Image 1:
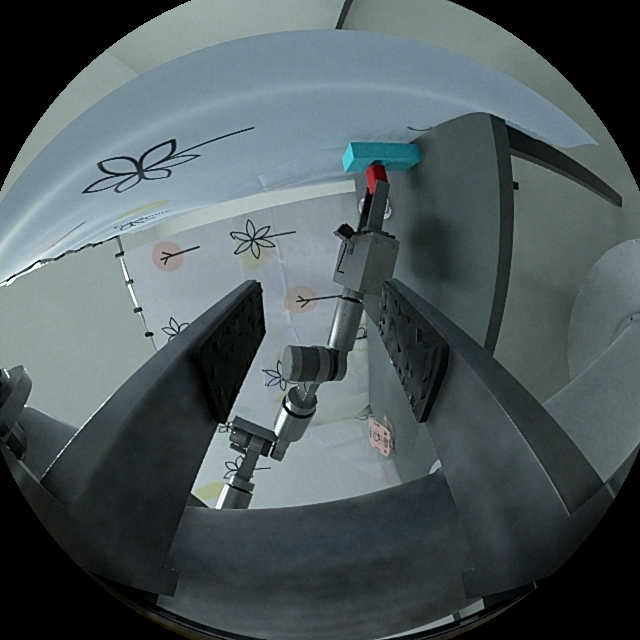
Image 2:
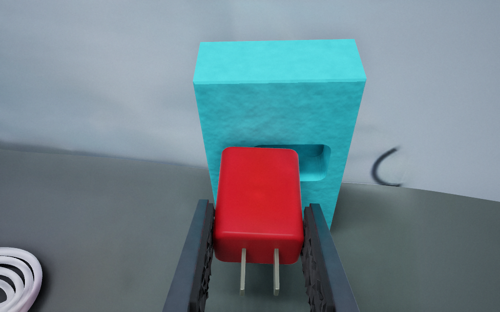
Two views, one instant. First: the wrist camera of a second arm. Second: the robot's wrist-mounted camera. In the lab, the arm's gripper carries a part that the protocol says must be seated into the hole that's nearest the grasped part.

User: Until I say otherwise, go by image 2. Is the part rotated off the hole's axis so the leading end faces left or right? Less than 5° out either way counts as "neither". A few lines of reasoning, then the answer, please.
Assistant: Leading end at [259, 163]
50 mm back along its center line: [257, 259]
If it were straight, that would be at [259, 258]
The difference has a component of 2.3 px left
At about 2.5 px/mm, that's 2.3 / 2.5 = 0.9 mm
Its back end leans asin(0.9 / 50) = 1° that way, so its leading end points right
=> neither

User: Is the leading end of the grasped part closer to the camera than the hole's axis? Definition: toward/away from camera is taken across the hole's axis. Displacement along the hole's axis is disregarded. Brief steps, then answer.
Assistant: Image 2: leading end at [259, 163], hole at [289, 163]
Image 1: leading end at [374, 167], hole at [378, 163]
Let g be the gap along the axis, d the offset away from image 2's camera, and s the offset to the right in image 2
s ≈ -14.9 mm
In image 2 it looks -1.2 mm out along the axis: 0.76 g + 0.65 d + 0.03 s = -1.2
In image 1 it looks -8.5 mm across the axis (right is positive): 0.93 d + 0.36 s = -8.5
Solving: g = 1.9 mm, d = -3.4 mm
=> yes

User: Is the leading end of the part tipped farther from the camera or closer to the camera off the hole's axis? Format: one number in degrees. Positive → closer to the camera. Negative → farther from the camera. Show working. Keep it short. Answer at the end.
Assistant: If it were straight, the part would be seen about 50° from end-on
It's seen about 50° from end-on
Its back end leans 50 - 50 = 0°
=> 0

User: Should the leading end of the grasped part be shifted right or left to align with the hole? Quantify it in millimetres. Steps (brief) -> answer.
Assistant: Leading end at [259, 163], hole at [289, 163]
Gap along the axis ≈ 1.9 mm
Pushed straight in, it lands at [259, 160]
Its miss has a component of 30.4 px left
Scale that way ≈ 2.04 px/mm
Offset = 30.4 / 2.04 = 14.9 mm
=> right, 14.9 mm

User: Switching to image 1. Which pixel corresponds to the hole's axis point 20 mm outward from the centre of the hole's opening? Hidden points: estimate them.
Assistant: [381, 174]

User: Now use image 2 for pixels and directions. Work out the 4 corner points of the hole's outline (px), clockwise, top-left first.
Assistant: [250, 144], [332, 144], [325, 180], [251, 181]

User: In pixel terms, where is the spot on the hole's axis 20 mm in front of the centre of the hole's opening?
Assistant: [292, 197]

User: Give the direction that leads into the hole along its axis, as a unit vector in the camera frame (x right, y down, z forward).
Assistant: [0.02, -0.75, 0.66]

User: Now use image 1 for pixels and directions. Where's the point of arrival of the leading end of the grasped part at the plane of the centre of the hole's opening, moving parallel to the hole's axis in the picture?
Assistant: [374, 166]

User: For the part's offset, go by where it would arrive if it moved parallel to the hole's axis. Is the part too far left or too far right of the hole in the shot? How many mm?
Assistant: Left, 8.4 mm

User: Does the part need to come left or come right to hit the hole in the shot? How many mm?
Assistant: Right, 8.4 mm
